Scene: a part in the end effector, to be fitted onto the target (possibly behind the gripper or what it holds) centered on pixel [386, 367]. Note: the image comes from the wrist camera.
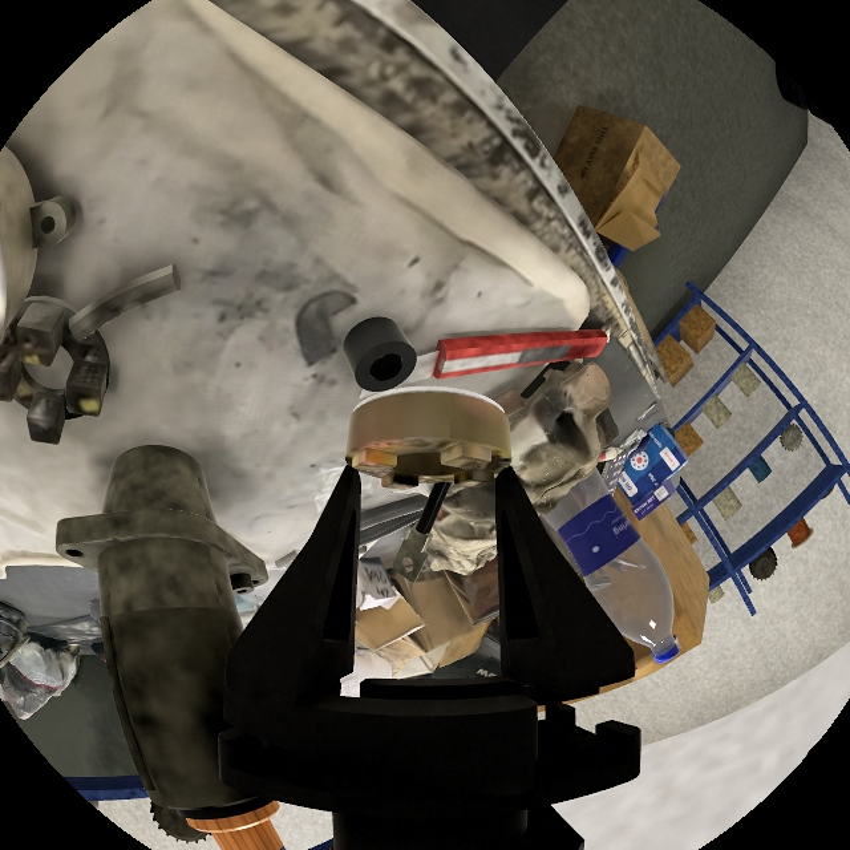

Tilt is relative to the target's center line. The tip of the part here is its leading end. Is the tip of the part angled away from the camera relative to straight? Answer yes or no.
no
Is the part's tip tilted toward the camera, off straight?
Yes.
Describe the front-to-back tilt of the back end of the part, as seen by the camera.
Leaning away from the camera
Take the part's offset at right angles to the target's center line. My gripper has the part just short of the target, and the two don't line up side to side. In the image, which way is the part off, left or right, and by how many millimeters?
Right, 3.6 mm
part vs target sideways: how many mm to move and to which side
3.6 mm, left
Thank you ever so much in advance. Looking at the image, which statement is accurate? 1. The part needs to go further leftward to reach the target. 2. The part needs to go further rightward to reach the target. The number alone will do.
1
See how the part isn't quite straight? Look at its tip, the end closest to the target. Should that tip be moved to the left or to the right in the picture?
Left
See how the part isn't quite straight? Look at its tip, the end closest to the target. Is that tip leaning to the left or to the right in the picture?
Right
